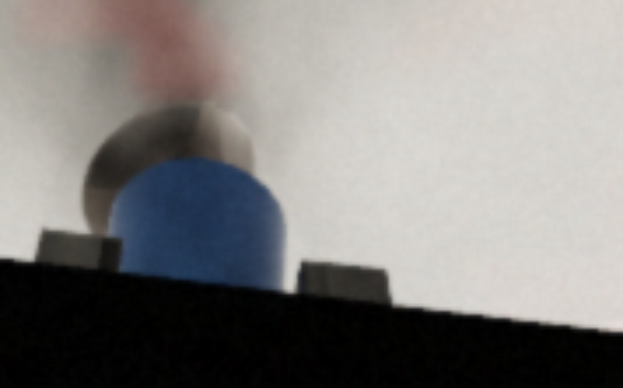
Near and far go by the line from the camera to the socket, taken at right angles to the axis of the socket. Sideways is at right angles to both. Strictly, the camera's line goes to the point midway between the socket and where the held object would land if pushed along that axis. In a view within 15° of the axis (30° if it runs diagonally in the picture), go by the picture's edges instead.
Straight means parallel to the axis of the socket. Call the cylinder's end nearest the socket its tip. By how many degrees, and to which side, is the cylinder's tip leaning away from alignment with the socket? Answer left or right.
24 degrees, right
